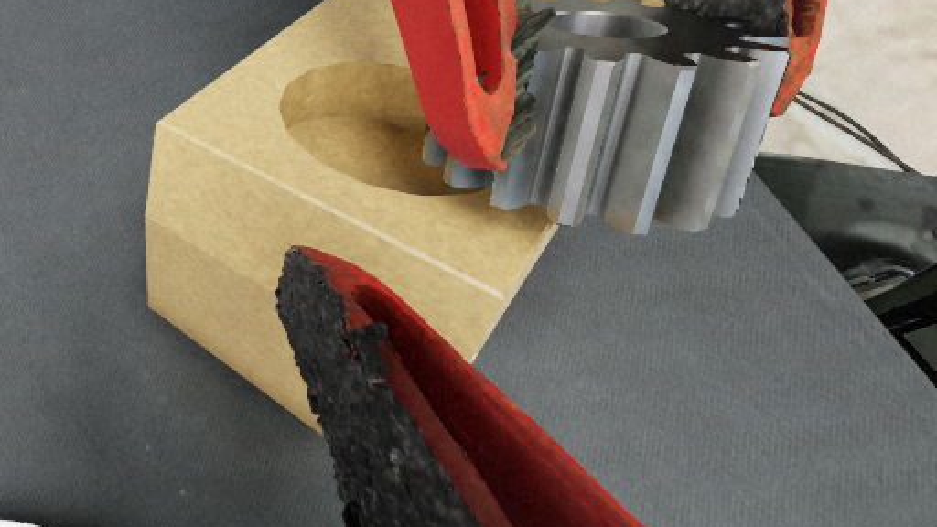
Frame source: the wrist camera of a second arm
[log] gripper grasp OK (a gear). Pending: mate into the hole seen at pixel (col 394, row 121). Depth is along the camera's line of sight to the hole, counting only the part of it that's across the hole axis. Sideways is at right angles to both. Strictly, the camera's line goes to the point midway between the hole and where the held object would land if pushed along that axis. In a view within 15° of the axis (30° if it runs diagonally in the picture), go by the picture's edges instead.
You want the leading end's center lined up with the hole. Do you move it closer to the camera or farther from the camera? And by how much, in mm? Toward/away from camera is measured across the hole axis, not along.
11 mm farther
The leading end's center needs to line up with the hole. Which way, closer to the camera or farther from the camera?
Farther
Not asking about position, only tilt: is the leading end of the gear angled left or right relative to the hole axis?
Right
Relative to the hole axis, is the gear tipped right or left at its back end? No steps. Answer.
Left
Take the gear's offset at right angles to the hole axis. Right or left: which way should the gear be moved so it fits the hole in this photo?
left
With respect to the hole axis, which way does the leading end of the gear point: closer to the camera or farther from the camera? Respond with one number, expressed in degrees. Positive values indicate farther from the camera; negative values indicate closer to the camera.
-11
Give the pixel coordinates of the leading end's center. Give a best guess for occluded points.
(565, 170)
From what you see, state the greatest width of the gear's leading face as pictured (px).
319
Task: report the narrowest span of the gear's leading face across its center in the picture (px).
99
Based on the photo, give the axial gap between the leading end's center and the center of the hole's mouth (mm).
9
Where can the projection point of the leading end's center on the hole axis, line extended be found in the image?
(406, 86)
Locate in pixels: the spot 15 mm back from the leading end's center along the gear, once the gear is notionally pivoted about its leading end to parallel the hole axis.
(605, 96)
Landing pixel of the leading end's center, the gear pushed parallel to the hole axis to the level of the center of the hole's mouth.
(545, 208)
